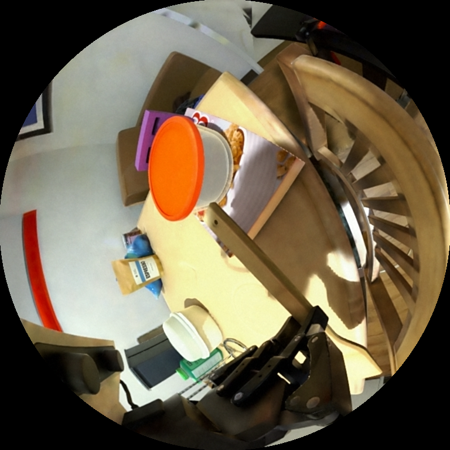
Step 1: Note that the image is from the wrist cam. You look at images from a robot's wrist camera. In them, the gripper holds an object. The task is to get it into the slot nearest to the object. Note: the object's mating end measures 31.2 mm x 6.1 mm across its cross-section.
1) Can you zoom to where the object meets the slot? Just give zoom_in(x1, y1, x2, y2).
zoom_in(100, 90, 330, 320)
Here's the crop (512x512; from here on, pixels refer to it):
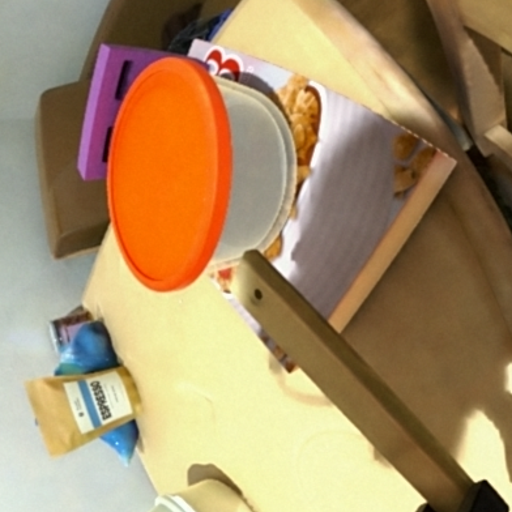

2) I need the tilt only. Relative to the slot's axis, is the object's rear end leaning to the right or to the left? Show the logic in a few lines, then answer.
Leading end at [240, 269]
50 mm back along its center line: [306, 342]
If it were straight, that would be at [304, 343]
The difference has a component of 3.3 px to the right
At about 2.15 px/mm, that's 3.3 / 2.15 = 1.5 mm
Its rear end leans asin(1.5 / 50) = 2° that way, so its leading end points to the left
Final answer: Right

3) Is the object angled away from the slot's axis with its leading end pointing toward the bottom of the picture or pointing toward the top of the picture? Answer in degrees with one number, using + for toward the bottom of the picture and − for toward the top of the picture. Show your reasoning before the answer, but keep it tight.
Leading end at [240, 269]
50 mm back along its center line: [306, 342]
If it were straight, that would be at [304, 343]
The difference has a component of 0.9 px toward the bottom of the picture
At about 0.86 px/mm, that's 0.9 / 0.86 = 1.0 mm
Its rear end leans asin(1.0 / 50) = 1° that way, so its leading end points toward the top of the picture
Final answer: -1

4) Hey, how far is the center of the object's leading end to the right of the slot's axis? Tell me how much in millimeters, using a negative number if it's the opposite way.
+14.1

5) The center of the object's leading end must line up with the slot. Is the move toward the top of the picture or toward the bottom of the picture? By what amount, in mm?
11.4 mm down

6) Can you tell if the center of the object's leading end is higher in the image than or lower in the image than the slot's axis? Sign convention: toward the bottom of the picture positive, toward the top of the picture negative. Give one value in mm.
-11.4

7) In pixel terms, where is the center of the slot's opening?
[109, 144]

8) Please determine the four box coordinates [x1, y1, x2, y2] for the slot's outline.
[101, 126, 118, 162]

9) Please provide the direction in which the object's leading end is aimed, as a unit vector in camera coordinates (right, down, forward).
[-0.63, -0.69, 0.36]

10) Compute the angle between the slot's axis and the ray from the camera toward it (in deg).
30

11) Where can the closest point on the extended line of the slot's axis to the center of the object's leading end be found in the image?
[220, 295]

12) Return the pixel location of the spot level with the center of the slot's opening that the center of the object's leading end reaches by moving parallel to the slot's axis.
[120, 126]
